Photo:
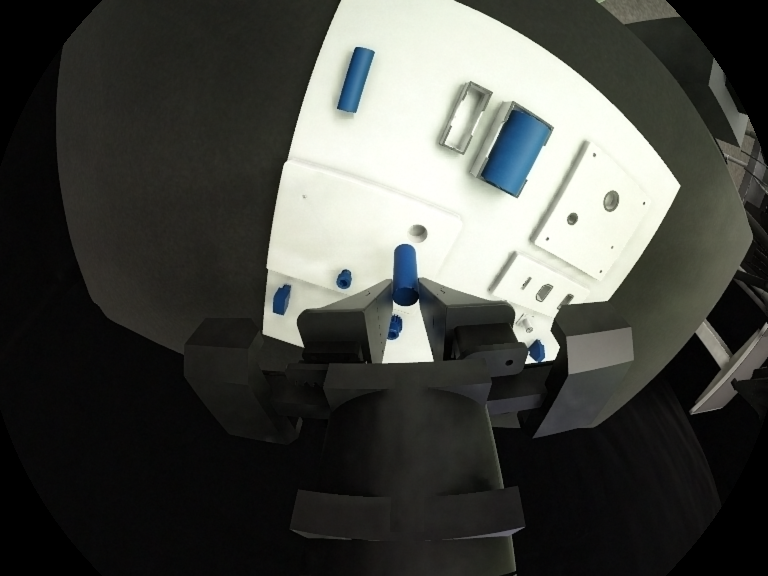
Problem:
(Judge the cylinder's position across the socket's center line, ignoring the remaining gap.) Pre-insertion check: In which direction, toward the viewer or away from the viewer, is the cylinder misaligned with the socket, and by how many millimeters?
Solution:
Away from the viewer, 2 mm
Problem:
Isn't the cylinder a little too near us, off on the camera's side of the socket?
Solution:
No
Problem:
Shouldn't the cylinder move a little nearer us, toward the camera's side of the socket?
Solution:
Yes
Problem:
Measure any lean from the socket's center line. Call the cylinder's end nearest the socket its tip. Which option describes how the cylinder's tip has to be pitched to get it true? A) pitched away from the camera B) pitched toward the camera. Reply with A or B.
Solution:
A
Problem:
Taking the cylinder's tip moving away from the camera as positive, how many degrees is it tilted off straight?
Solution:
-4°
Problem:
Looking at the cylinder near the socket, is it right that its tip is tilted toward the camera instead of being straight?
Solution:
Yes
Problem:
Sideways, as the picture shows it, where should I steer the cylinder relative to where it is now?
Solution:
Further right
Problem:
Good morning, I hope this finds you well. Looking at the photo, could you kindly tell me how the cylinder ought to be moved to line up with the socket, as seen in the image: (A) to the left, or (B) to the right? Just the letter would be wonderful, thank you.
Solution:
B
